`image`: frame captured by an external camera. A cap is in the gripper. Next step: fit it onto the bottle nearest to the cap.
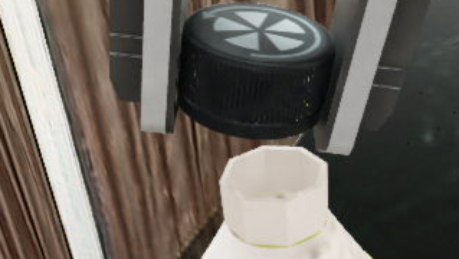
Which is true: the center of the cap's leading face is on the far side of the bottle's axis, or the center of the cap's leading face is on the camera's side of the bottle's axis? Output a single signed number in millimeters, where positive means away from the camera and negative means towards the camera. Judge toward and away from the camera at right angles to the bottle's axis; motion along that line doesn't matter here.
-3.5
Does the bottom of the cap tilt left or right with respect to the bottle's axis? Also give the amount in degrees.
12.6 deg left
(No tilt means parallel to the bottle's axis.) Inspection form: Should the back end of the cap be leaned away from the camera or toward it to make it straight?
The back end should be leaned 3.2° away from the camera.
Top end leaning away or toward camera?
toward
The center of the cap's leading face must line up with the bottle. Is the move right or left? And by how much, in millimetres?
4.0 mm right
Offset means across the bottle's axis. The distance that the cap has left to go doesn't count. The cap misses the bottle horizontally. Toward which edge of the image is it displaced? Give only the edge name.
left
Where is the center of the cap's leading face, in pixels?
[249, 100]
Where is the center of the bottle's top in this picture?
[273, 172]
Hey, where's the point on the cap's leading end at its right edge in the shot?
[321, 107]
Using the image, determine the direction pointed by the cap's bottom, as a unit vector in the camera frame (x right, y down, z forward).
[-0.10, 0.79, 0.60]
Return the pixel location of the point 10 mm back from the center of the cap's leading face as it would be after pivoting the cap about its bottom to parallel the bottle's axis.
[244, 57]
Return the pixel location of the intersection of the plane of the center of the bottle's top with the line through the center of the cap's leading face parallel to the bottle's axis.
[257, 181]
